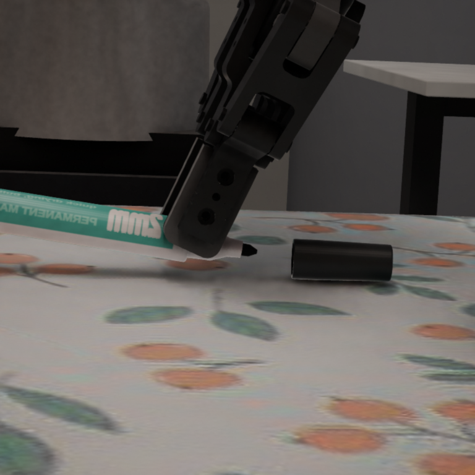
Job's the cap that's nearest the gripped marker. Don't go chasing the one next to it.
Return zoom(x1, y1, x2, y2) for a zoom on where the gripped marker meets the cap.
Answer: zoom(220, 200, 330, 310)
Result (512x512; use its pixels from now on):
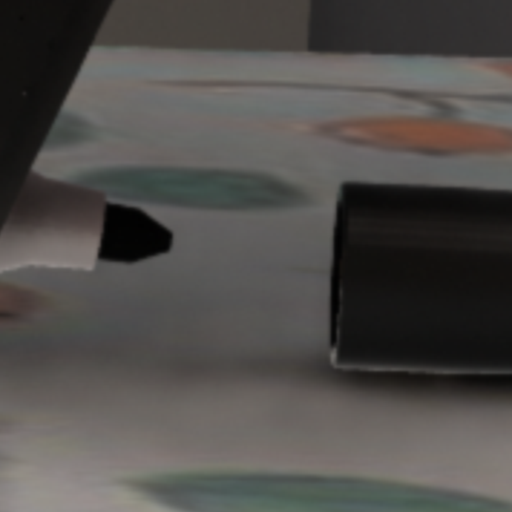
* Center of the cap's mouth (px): (336, 274)
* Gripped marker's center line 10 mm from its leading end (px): (49, 222)
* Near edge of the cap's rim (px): (341, 275)
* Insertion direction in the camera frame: [1.00, 0.04, 0.02]
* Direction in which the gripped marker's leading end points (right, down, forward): [0.98, 0.16, 0.11]
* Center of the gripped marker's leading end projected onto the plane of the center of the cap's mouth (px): (339, 249)
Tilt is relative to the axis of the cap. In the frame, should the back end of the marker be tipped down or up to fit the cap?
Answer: down
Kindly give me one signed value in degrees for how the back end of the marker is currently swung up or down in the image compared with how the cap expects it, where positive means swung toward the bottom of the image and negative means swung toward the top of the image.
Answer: -7°
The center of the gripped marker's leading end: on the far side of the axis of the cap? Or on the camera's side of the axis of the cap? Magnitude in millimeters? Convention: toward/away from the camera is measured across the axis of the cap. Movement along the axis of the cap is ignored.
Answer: Hard to tell from this view: probably between 13.0 mm to the camera's side and 3.0 mm to the far side. A closer look or another angle would help.
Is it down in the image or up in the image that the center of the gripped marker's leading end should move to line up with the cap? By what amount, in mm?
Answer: Down, 2.1 mm
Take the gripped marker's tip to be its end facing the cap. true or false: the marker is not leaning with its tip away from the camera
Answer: false
